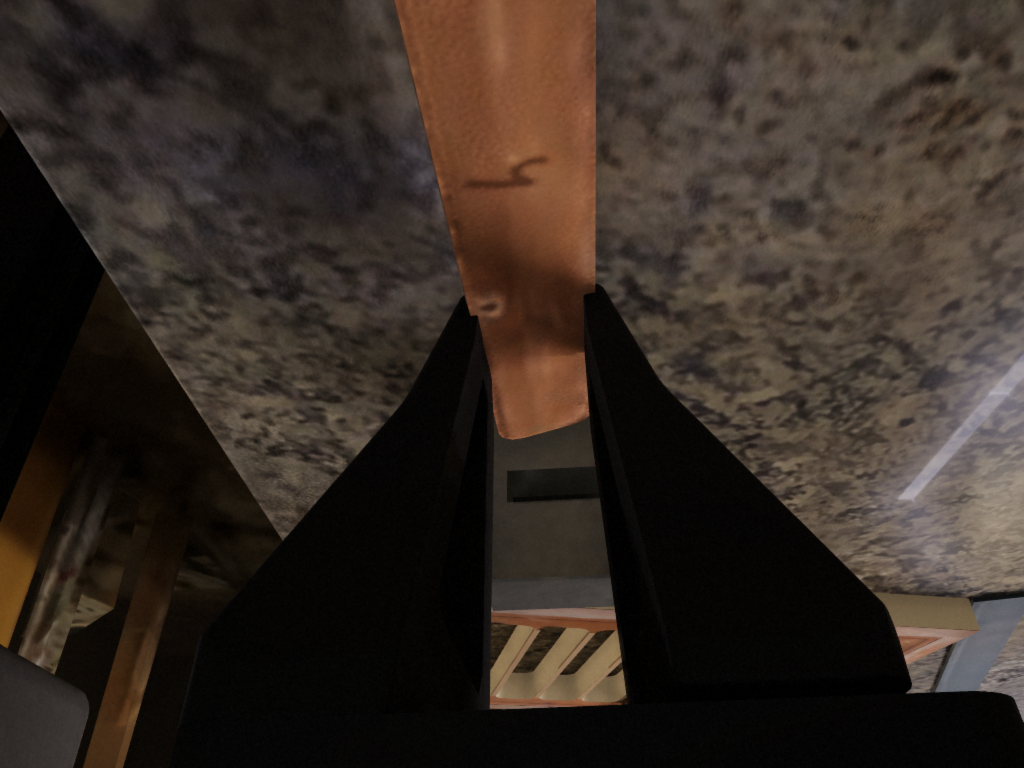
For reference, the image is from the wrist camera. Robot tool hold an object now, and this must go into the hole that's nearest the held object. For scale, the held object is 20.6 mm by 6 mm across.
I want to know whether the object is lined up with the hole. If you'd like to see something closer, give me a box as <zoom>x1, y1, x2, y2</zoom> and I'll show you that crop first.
<zoom>240, 110, 780, 650</zoom>
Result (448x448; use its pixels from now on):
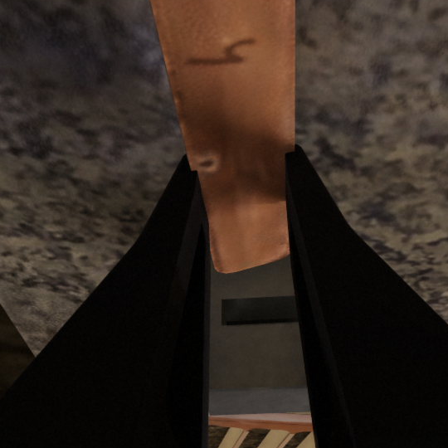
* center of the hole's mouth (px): (260, 310)
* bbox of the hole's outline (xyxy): [221, 295, 301, 325]
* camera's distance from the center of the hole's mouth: 18.9 cm
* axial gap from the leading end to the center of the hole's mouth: 30.7 mm
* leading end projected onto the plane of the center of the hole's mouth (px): (259, 311)

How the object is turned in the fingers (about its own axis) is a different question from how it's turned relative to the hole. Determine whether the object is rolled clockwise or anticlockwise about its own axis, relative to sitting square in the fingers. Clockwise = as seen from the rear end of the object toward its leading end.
anticlockwise

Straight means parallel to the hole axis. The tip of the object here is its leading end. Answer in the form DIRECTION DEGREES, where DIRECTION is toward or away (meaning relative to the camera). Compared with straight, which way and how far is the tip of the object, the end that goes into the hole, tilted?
away 5

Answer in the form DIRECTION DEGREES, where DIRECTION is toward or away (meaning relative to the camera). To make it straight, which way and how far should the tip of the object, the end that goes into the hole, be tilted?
toward 5

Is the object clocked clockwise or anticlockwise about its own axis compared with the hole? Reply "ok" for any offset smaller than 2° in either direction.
anticlockwise

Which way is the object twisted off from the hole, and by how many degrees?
Counterclockwise, 14°

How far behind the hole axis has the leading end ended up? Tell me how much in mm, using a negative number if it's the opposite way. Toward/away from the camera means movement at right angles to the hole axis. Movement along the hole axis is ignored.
-0.4
